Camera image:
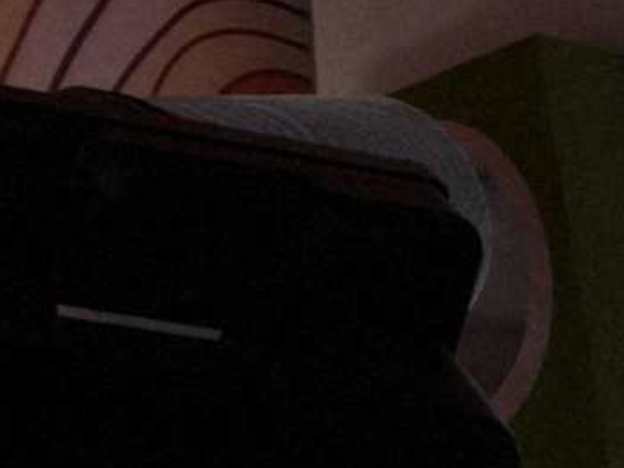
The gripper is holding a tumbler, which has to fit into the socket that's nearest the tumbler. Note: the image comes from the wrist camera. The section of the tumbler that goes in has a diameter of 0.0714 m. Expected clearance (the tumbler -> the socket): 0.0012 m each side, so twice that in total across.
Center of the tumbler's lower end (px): (378, 213)
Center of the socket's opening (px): (429, 273)
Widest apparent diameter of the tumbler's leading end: 252 px
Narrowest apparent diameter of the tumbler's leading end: 199 px
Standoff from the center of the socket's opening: 19.1 mm
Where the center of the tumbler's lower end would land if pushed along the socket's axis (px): (432, 221)

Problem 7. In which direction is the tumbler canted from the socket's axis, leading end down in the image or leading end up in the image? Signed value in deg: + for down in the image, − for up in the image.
-13

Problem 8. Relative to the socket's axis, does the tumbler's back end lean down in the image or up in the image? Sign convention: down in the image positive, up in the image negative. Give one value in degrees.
13

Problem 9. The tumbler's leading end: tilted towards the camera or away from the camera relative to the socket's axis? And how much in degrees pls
20° away

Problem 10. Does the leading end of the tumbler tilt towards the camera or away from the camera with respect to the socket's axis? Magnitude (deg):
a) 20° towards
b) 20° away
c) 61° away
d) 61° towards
b

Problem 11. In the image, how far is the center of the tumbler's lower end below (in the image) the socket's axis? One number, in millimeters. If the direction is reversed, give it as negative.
-14.5

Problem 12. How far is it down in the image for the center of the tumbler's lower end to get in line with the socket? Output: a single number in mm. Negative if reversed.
14.5
